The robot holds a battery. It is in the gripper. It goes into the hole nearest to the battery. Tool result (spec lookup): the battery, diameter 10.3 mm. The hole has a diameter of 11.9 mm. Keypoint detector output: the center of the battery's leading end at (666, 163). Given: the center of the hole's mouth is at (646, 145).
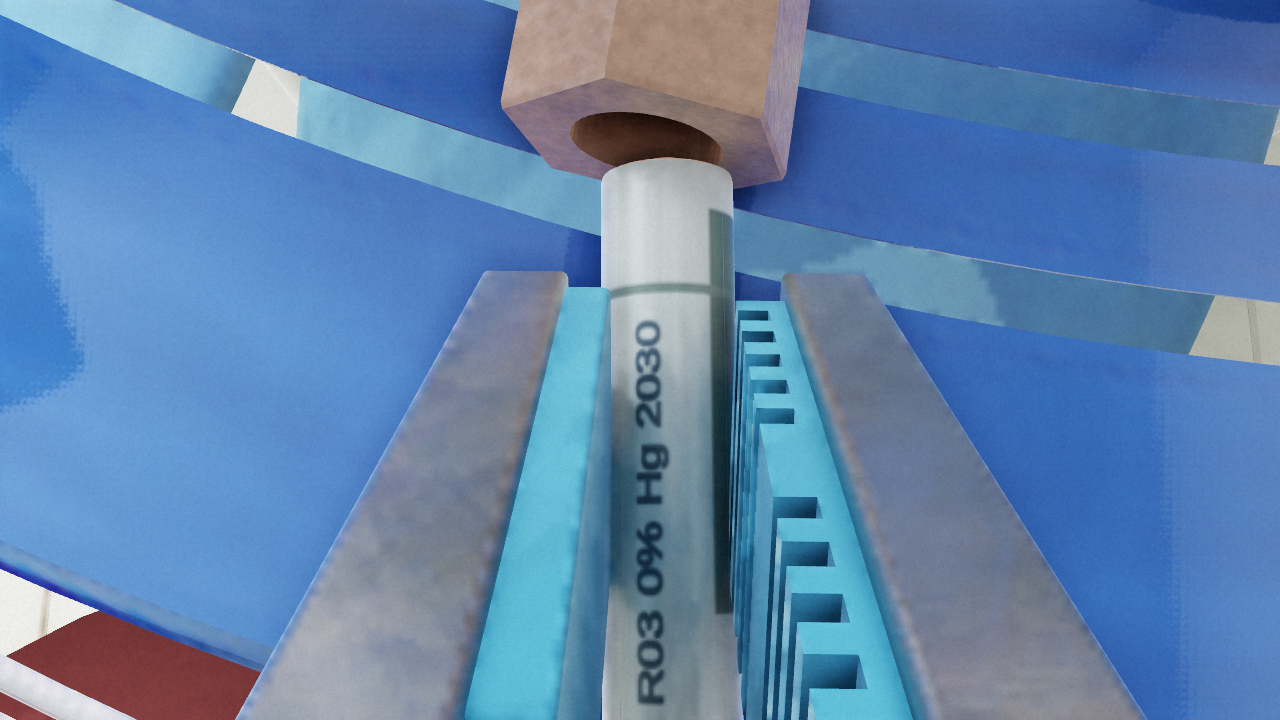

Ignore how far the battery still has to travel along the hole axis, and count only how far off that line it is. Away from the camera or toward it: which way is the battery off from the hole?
away
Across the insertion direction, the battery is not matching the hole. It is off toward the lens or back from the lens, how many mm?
Back from the lens, 1.7 mm.
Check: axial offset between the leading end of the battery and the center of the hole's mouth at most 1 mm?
Yes
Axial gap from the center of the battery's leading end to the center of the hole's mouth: 0.5 mm
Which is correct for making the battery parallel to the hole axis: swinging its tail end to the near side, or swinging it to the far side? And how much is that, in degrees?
Near side, 3°
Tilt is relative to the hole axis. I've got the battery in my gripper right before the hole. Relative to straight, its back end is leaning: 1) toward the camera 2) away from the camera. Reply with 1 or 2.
2
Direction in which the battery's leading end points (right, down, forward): [-0.01, -0.99, 0.15]
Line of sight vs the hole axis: 68°
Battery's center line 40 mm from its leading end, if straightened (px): (582, 685)
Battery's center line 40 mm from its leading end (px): (672, 689)
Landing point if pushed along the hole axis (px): (667, 157)
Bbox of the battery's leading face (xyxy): [602, 142, 731, 183]
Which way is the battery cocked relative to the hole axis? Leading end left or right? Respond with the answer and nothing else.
Left
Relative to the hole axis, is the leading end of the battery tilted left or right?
Left
